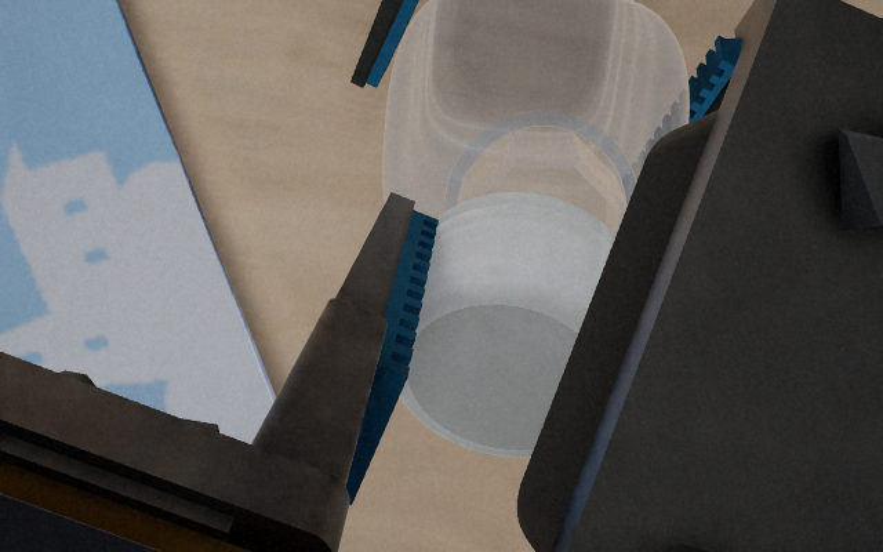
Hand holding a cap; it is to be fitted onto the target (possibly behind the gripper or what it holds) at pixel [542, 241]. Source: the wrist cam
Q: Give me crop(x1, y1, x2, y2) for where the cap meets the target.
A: crop(260, 50, 670, 460)
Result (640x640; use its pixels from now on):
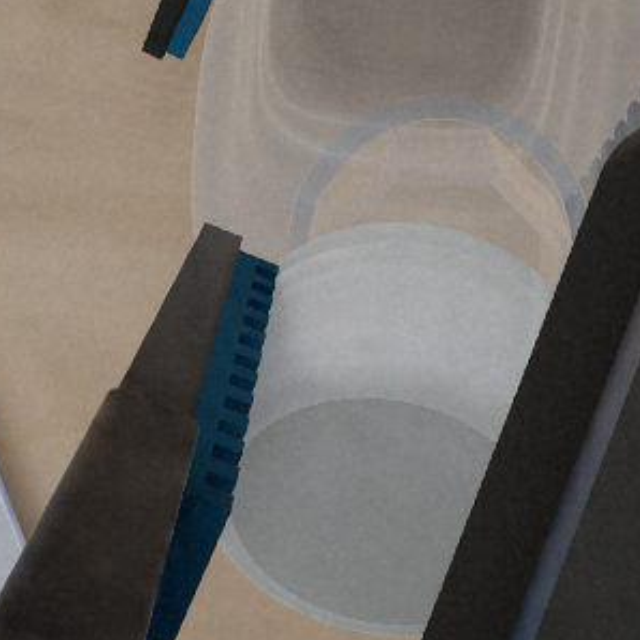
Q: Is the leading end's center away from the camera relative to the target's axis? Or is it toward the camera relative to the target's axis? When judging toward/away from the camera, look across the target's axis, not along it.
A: away
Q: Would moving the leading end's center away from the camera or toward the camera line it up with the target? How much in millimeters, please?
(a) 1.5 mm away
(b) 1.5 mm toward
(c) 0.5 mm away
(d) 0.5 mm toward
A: b
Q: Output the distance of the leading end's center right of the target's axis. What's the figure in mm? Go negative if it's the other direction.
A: -3.3
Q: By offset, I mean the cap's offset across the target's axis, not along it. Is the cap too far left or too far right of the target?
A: left
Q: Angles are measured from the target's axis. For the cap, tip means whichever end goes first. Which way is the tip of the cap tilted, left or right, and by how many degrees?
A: Right, 9 degrees
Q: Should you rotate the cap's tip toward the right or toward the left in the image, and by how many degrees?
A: Toward the left, 9°
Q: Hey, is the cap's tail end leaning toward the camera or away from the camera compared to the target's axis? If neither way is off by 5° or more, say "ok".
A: away
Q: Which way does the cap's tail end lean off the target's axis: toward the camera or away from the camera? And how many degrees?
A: away, 17°
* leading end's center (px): x=411, y=354
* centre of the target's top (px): x=441, y=298
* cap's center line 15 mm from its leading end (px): x=392, y=463
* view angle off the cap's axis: 39°
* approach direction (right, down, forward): [0.05, -0.36, 0.93]
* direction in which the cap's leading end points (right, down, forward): [0.17, -0.62, 0.76]
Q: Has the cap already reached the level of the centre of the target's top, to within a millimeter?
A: no
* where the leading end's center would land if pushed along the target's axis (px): x=409, y=316
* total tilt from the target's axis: 19°
